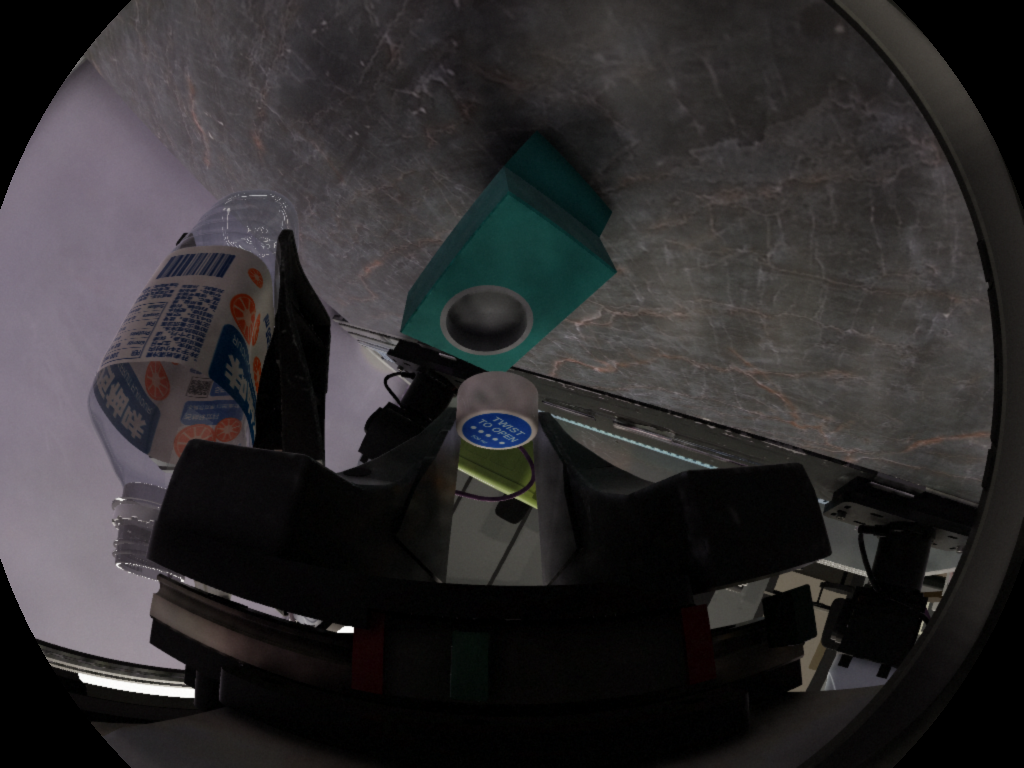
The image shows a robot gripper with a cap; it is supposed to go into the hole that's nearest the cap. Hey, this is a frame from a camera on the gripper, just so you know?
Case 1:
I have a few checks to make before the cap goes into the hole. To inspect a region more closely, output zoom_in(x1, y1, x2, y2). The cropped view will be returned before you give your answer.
zoom_in(350, 220, 580, 450)
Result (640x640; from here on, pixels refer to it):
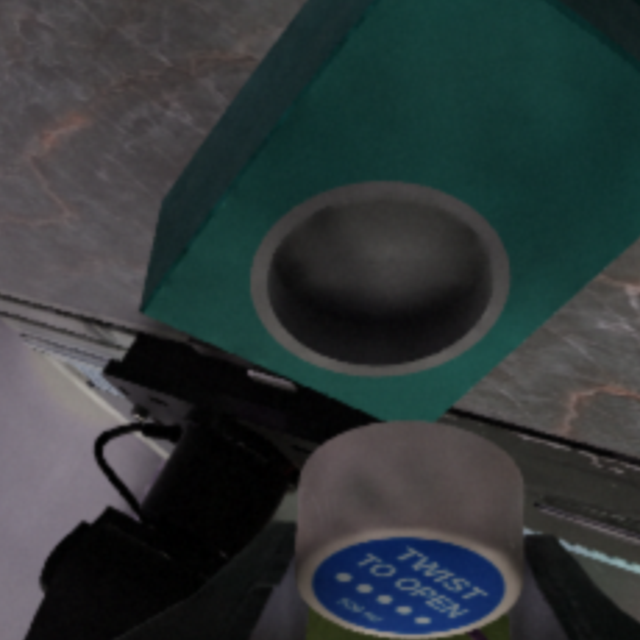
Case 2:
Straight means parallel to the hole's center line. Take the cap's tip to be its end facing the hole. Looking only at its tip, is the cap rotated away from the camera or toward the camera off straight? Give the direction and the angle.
Toward the camera, 2°
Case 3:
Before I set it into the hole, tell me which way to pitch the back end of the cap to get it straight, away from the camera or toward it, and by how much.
Toward the camera by 2°
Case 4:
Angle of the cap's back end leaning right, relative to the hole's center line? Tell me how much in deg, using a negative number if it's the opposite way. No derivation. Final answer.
-4
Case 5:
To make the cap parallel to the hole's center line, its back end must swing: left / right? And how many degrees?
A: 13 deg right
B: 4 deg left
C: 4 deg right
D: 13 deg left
C
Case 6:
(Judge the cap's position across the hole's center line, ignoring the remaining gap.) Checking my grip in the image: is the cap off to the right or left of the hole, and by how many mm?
Right, 2.8 mm
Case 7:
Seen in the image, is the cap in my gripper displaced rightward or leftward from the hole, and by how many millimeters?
Rightward, 2.8 mm
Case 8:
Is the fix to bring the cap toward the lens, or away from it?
Toward the lens, 10.9 mm.
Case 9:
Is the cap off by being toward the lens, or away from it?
Away from the lens, 10.9 mm.
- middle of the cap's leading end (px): (411, 490)
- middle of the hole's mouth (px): (380, 287)
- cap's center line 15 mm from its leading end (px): (408, 585)
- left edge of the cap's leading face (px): (300, 489)
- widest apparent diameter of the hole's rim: 227 px
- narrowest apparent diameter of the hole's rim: 169 px
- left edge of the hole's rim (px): (267, 294)
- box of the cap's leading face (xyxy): [300, 419, 523, 550]
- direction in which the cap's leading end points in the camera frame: [0.00, -0.80, 0.60]
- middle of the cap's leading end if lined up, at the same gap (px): (387, 440)
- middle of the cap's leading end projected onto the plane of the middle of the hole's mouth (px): (401, 338)
